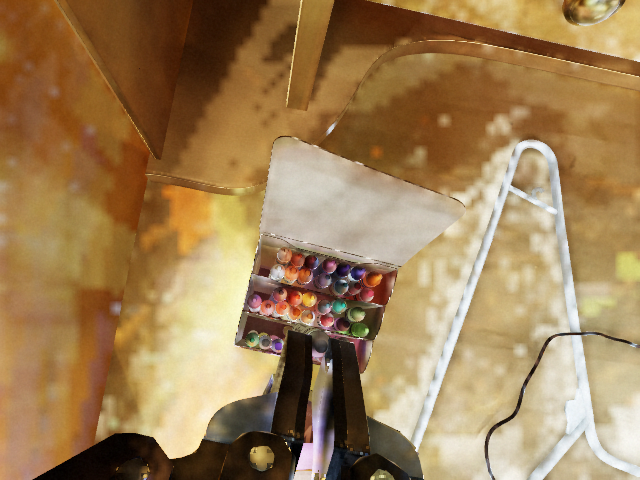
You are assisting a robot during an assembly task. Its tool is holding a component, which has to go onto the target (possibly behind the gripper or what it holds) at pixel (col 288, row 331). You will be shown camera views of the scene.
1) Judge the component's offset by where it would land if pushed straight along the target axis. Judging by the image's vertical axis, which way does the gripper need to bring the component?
Down

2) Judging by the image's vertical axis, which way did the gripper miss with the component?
Up

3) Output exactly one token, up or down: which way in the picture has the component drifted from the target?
up

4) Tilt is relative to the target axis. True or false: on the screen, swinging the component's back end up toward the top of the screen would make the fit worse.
False

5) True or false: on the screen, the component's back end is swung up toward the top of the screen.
False

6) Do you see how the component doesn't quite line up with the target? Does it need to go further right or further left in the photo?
It needs to go further right.

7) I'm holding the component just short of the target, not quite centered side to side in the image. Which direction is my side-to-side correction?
Rightward.

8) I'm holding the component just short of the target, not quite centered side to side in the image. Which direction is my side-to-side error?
Leftward.

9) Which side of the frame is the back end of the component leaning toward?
Left
